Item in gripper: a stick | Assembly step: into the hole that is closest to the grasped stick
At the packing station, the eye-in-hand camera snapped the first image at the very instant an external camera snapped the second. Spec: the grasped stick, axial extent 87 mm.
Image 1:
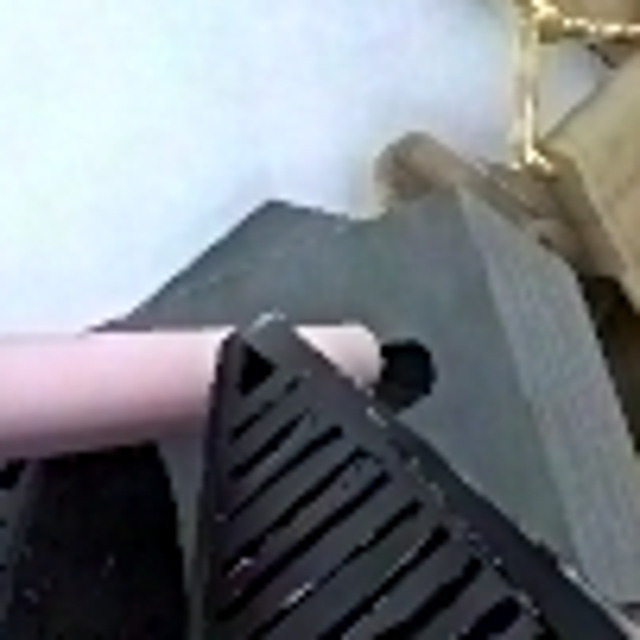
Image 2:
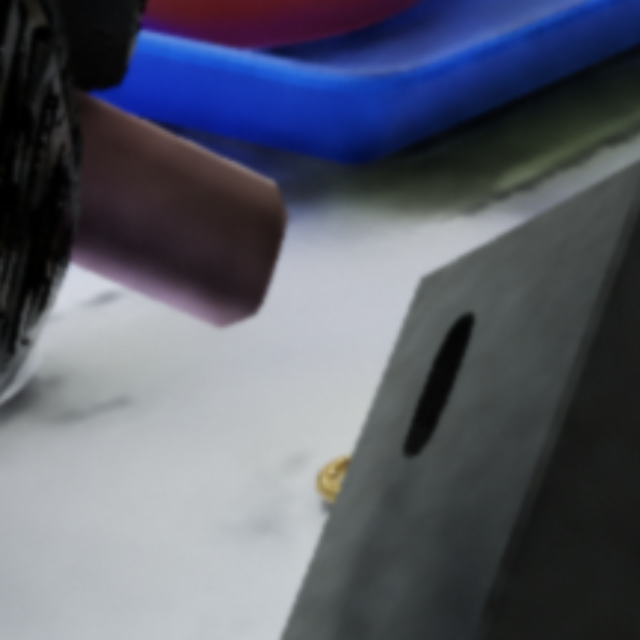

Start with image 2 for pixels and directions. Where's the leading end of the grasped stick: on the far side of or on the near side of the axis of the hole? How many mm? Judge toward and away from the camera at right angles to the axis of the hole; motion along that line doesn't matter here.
Near side, 0.7 mm

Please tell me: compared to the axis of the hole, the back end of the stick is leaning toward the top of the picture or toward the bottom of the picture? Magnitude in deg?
Down, 3 deg

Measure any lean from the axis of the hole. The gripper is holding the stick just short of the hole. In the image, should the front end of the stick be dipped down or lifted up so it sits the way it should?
down

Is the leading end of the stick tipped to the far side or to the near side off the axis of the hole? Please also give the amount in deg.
Far side, 9 deg

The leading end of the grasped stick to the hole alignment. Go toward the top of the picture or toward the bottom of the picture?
Down

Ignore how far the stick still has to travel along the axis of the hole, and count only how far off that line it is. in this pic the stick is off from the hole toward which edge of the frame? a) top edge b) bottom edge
a
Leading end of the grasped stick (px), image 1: [323, 374]
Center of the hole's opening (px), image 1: [368, 386]
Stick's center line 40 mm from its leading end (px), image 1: [38, 400]
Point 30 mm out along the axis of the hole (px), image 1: [227, 343]
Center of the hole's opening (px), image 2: [438, 384]
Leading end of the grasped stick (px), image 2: [266, 263]
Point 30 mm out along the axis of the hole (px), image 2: [98, 211]
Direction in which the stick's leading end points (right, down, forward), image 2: [0.86, 0.37, 0.35]
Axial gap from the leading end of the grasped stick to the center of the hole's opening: 16.8 mm
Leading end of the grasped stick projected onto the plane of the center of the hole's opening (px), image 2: [454, 360]
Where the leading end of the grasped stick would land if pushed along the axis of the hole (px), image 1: [392, 394]

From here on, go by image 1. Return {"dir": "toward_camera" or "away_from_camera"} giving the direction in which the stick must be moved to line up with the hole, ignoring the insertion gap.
{"dir": "away_from_camera"}

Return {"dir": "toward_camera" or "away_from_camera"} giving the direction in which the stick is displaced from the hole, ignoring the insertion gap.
{"dir": "toward_camera"}
